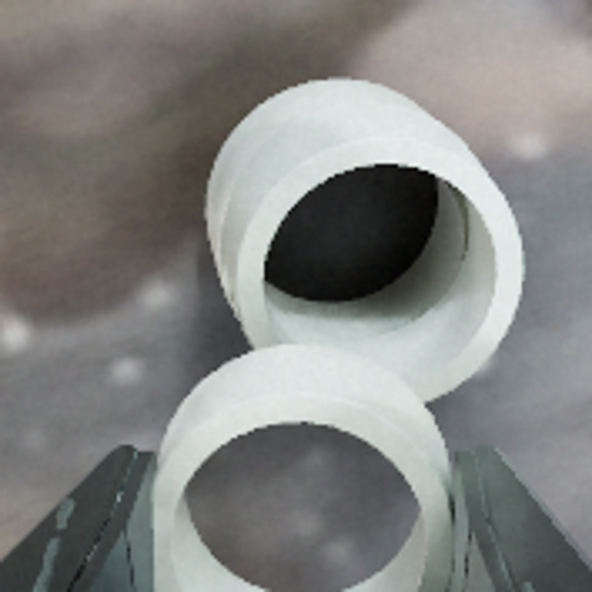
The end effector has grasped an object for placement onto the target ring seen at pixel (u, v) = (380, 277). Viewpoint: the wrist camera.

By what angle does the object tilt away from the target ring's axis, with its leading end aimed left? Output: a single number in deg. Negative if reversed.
-8
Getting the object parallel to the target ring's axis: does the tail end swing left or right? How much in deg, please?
8 degrees right
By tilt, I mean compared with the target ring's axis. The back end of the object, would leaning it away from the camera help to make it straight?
Yes
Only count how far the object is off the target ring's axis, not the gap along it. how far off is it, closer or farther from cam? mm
farther, 11.4 mm
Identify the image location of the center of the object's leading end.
(303, 484)
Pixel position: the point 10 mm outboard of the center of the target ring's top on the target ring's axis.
(405, 329)
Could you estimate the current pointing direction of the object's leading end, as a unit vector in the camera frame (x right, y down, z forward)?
[0.03, -0.16, 0.99]
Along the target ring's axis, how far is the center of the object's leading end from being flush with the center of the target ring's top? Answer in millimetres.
3.2 mm
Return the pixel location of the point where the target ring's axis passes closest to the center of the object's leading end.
(387, 293)
